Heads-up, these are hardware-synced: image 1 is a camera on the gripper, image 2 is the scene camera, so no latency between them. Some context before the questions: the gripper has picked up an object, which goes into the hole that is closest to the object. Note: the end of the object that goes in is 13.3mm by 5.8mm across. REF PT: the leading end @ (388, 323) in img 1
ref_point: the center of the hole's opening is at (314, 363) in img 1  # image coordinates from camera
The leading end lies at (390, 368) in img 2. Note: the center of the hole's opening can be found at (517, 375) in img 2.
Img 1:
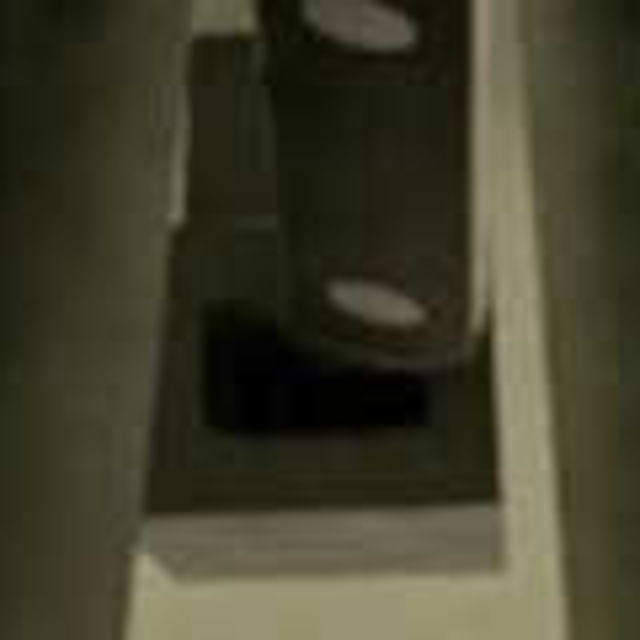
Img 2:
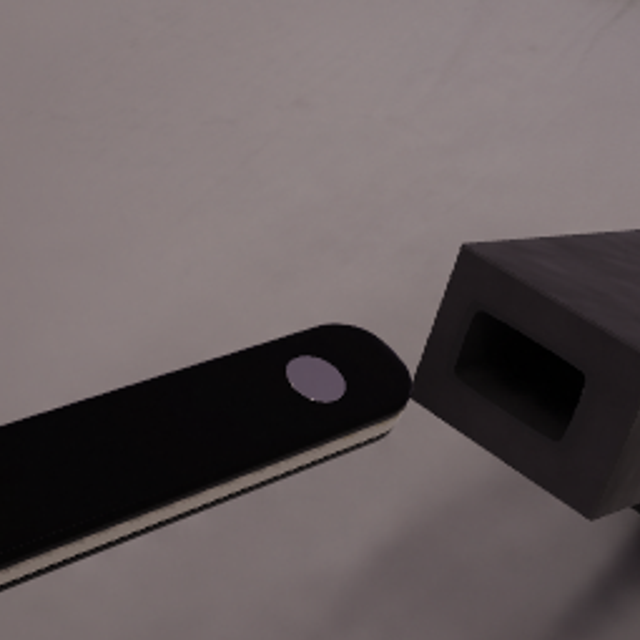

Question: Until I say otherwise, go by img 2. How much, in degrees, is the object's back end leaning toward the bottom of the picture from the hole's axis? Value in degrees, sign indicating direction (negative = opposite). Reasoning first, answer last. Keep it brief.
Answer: Leading end at (390, 368)
30 mm back along its center line: (169, 446)
If it were straight, that would be at (185, 405)
The difference has a component of 37.7 px toward the bottom of the picture
At about 10.81 px/mm, that's 37.7 / 10.81 = 3.5 mm
Its back end leans asin(3.5 / 30) = 7° that way, so its leading end points toward the top of the picture
So: 7
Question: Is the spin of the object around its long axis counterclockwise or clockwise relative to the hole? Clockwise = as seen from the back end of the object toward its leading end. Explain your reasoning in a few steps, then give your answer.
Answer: Across its leading end, its midline runs from (367, 341) to (414, 394)
Matched to the hole, that would run from (364, 349) to (417, 387)
So it's rolled about 15° clockwise
So: clockwise
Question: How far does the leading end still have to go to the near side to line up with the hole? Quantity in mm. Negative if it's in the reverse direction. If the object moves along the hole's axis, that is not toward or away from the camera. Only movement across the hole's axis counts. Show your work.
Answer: Leading end at (390, 368), hole at (517, 375)
Gap along the axis ≈ 16.1 mm
Pushed straight in, it lands at (477, 352)
Its miss has a component of 35.1 px to the far side
Scale that way ≈ 7.02 px/mm
Offset = 35.1 / 7.02 = 5.0 mm
So: 5.0
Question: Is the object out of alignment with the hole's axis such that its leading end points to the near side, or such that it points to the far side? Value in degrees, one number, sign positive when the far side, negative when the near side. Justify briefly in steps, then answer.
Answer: If it were straight, the object would be seen about 40° from end-on
It's seen about 47° from end-on
Its back end leans 47 - 40 = 7° to the far side, so its leading end points to the near side
So: -7
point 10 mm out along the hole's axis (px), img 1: (306, 343)
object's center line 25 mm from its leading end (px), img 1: (382, 193)
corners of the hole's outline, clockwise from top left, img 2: (476, 305), (589, 375), (560, 447), (450, 375)
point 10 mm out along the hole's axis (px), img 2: (466, 386)
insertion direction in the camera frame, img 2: [0.60, -0.11, 0.79]
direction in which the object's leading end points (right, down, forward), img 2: [0.67, -0.24, 0.71]
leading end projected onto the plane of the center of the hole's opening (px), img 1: (396, 356)
